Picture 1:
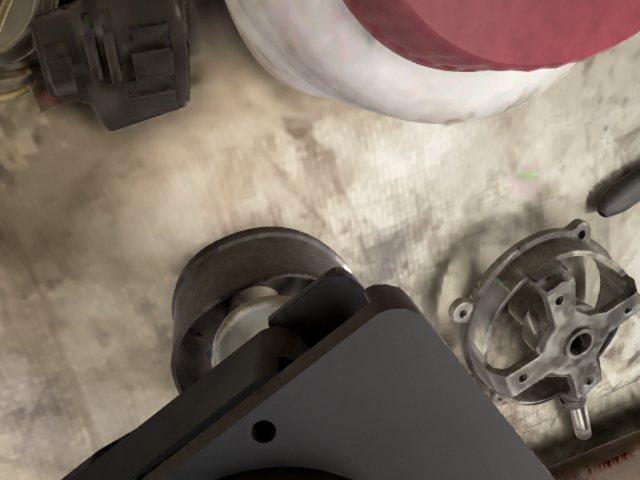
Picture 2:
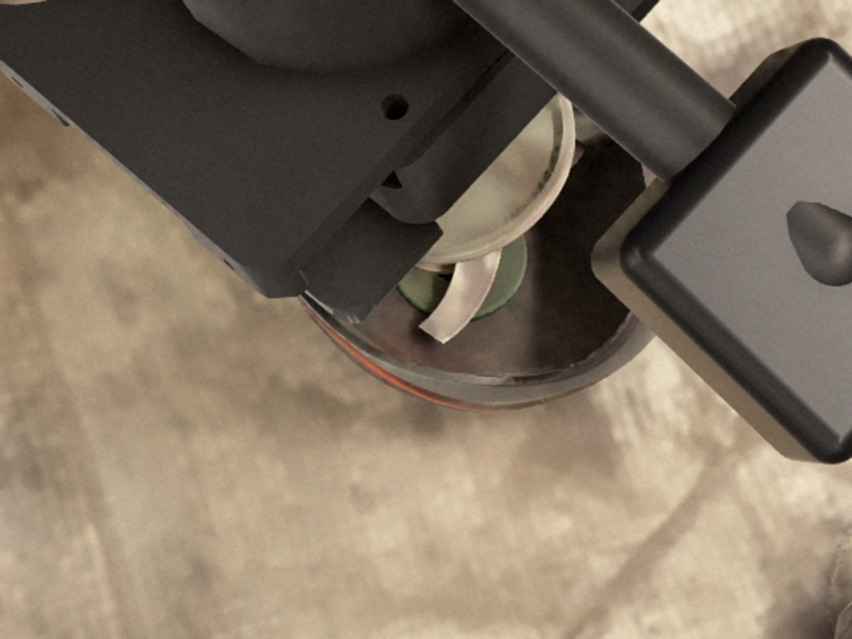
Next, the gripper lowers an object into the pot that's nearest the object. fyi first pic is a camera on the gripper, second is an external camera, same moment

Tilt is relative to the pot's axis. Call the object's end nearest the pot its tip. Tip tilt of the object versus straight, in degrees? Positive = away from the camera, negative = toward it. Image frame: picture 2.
+3°
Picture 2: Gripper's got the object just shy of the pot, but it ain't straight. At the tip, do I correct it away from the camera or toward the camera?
Toward
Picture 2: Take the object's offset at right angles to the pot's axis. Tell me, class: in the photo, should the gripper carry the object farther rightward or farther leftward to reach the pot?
It should carry it farther rightward.
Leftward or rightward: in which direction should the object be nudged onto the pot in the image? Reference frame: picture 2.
Rightward
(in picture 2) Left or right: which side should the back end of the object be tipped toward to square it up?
Right
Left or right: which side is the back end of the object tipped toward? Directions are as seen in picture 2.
Left
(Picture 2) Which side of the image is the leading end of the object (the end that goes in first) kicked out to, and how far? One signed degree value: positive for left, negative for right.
-9°
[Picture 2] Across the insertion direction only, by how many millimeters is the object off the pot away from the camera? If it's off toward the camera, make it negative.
+8 mm
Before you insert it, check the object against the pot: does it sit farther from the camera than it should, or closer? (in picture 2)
Farther
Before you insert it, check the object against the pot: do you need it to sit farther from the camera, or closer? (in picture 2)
Closer
